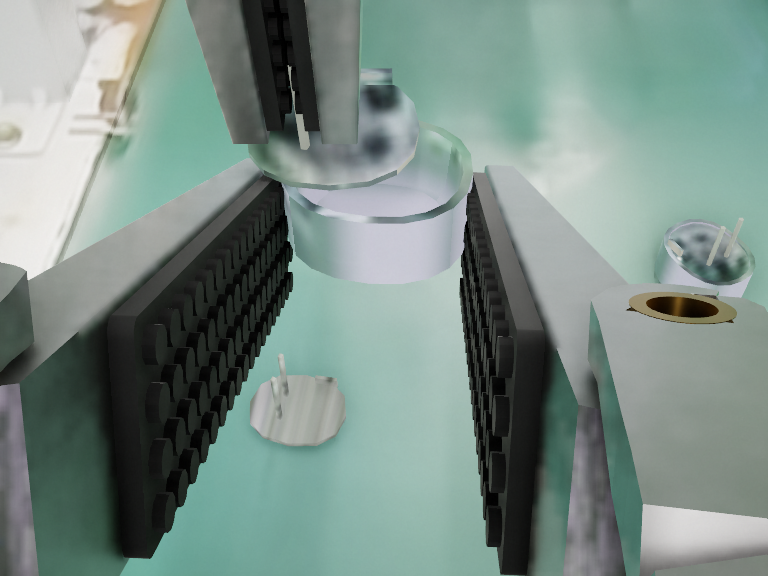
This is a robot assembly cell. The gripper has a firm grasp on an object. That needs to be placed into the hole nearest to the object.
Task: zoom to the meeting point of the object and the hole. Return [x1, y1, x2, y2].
[140, 0, 570, 430]
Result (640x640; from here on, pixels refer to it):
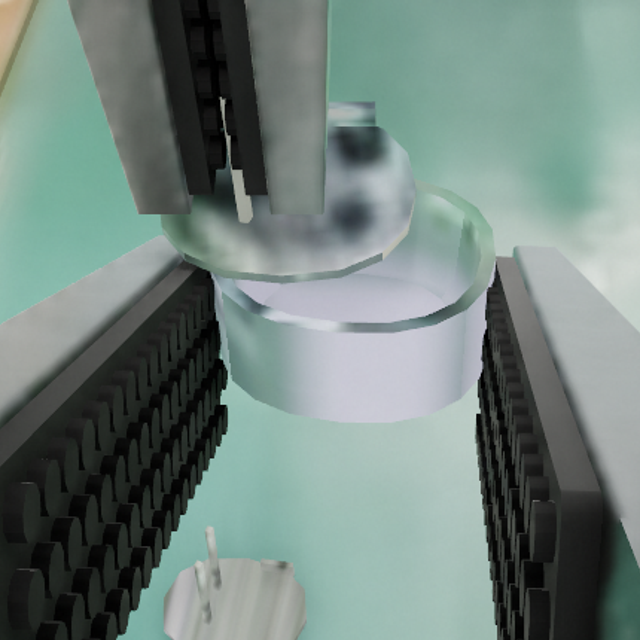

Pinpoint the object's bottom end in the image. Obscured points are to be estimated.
(287,197)

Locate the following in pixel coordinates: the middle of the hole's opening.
(352,249)

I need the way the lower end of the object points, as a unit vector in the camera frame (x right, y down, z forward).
[0.02, 0.51, 0.86]

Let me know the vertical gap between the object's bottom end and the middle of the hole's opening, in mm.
4.2

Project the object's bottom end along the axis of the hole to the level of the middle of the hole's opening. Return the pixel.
(289,232)

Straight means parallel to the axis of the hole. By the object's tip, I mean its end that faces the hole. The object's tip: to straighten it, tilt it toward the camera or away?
Toward, by 10°.

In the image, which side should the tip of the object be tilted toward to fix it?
Left

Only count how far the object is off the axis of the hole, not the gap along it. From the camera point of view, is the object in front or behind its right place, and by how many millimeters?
Behind, 2.8 mm

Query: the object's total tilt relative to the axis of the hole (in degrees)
11
